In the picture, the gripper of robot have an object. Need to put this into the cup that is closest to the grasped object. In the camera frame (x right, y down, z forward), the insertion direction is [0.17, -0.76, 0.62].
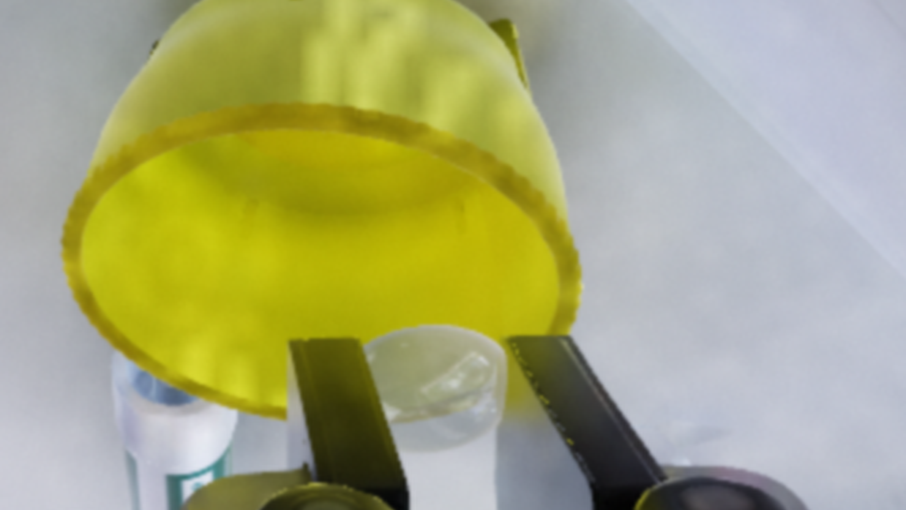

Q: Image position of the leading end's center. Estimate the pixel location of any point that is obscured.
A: [422, 368]

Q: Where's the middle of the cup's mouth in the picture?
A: [313, 290]

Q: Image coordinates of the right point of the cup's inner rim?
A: [557, 312]

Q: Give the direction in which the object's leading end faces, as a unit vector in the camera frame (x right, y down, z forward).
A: [0.00, -0.76, 0.65]

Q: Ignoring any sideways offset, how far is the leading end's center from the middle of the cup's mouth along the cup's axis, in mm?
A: 11.0 mm

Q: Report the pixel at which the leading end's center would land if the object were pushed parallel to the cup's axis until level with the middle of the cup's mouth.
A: [426, 287]

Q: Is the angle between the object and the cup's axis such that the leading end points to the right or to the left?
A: Left

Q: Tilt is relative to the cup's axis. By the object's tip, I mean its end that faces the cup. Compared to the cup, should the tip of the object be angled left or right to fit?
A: Right.

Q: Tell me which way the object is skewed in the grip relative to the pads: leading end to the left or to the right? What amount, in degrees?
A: 0°

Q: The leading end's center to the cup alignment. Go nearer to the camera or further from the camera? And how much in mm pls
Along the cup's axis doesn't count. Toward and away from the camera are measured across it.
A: 2.6 mm further

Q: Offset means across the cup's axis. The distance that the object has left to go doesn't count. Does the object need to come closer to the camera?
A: No.

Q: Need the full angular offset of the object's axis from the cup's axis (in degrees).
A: 10
